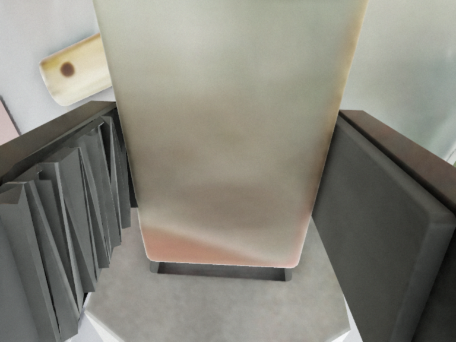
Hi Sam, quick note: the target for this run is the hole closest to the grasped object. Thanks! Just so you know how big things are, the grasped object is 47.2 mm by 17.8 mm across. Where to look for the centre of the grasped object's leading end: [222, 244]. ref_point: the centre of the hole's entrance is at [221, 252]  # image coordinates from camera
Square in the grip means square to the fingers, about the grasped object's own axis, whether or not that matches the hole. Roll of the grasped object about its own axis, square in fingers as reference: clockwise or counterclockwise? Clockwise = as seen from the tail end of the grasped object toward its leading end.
Clockwise
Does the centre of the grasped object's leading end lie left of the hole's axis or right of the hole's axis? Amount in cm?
0.0 cm
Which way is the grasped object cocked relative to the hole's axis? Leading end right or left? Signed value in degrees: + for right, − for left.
0.0
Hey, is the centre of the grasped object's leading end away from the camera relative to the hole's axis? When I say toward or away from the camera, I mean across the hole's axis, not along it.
No
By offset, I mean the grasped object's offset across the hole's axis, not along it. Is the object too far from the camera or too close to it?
Too close to the camera, by 2 mm.
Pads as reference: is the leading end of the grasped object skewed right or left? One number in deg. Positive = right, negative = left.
0.3
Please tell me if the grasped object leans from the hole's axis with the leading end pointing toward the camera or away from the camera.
Toward
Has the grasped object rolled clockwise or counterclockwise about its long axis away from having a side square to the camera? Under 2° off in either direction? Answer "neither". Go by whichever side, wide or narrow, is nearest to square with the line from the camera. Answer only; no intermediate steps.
Clockwise
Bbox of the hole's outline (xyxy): [147, 227, 292, 281]
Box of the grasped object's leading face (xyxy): [146, 220, 295, 271]
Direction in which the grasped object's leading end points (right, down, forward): [-0.02, 0.78, 0.63]
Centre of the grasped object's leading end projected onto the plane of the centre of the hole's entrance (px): [222, 256]
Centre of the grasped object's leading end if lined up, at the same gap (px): [221, 240]
